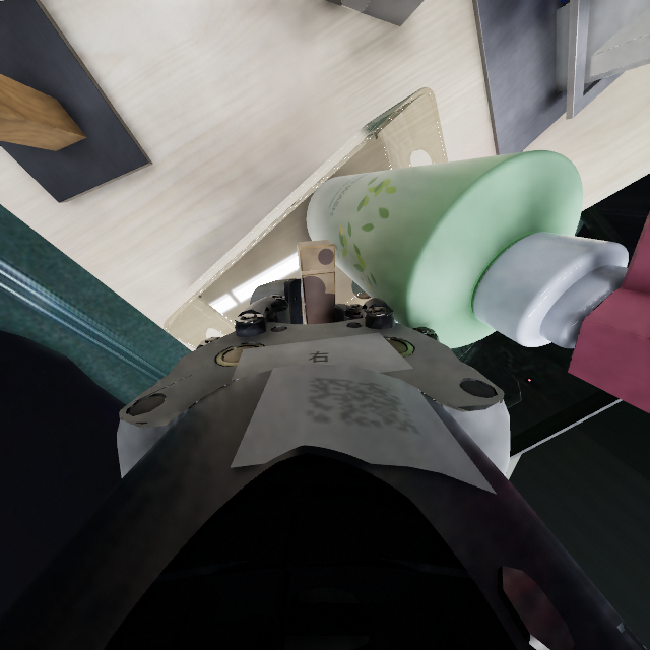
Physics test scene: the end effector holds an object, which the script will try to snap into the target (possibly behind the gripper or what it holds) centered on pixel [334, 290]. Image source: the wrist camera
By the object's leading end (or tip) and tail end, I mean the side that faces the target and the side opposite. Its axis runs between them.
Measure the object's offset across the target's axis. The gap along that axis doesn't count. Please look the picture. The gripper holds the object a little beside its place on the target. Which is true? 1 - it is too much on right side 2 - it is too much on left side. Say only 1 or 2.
2
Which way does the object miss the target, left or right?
left
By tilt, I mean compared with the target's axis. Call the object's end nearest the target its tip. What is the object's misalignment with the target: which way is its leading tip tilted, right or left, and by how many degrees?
Right, 4 degrees
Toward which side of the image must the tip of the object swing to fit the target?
Left
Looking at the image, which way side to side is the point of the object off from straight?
Right
